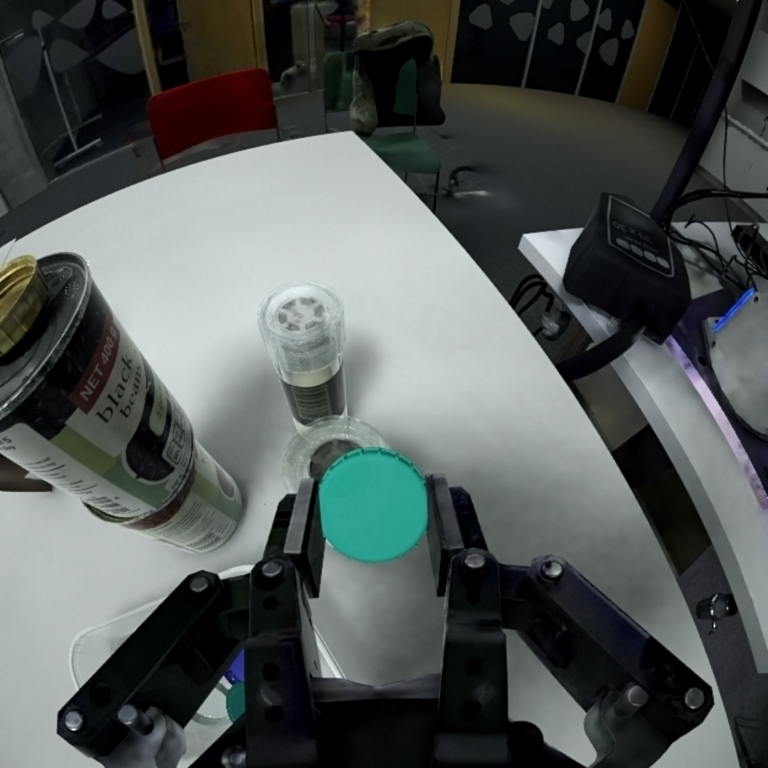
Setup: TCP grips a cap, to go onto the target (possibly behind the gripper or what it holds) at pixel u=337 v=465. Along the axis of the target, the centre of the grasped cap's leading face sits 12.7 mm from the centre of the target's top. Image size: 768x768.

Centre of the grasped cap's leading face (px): [373, 503]
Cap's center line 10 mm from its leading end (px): [372, 510]
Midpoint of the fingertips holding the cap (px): [373, 499]
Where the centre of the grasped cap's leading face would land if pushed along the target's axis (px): [372, 510]

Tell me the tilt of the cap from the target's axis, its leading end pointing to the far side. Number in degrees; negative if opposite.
28

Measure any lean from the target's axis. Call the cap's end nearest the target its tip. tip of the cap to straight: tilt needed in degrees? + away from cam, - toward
-28°

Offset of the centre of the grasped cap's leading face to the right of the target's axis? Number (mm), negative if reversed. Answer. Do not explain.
12

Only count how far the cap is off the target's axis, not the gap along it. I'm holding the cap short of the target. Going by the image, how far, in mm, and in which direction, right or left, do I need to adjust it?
12 mm, left

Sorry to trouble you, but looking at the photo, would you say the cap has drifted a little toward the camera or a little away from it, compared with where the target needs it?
toward

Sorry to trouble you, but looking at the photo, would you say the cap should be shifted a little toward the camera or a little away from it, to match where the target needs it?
away

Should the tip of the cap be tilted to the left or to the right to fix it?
The tip should be tilted to the left.

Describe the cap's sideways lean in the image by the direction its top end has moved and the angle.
Left, 5°
